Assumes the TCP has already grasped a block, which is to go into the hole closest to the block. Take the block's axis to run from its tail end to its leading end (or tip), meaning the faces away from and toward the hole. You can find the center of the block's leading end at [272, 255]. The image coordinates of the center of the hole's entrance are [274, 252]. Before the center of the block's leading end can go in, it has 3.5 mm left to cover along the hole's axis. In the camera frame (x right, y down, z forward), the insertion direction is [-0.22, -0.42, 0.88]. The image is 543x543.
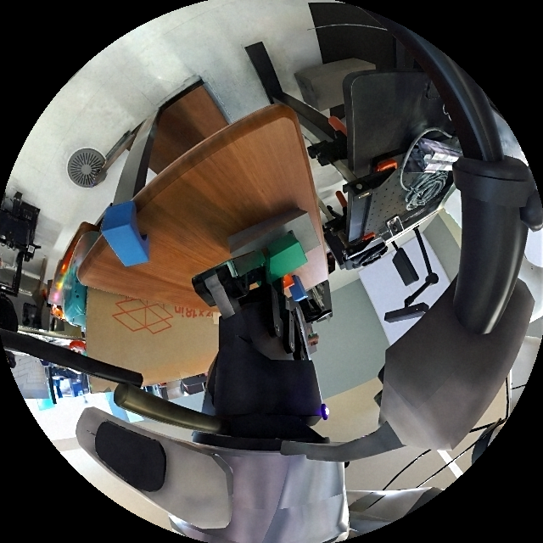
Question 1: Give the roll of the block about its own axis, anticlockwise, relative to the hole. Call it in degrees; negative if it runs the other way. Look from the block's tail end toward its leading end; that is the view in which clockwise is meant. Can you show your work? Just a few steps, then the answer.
Across its leading end, its midline runs from [250, 268] to [294, 242]
Matched to the hole, that would run from [250, 267] to [294, 243]
So it's rolled about 2° anticlockwise
So: 2

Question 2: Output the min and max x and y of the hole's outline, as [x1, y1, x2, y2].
[245, 229, 301, 274]

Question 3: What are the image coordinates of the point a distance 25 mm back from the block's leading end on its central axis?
[278, 264]

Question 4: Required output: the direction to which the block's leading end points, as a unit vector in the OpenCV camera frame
[-0.26, -0.47, 0.85]

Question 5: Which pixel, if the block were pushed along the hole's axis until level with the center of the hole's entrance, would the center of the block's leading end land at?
[271, 254]
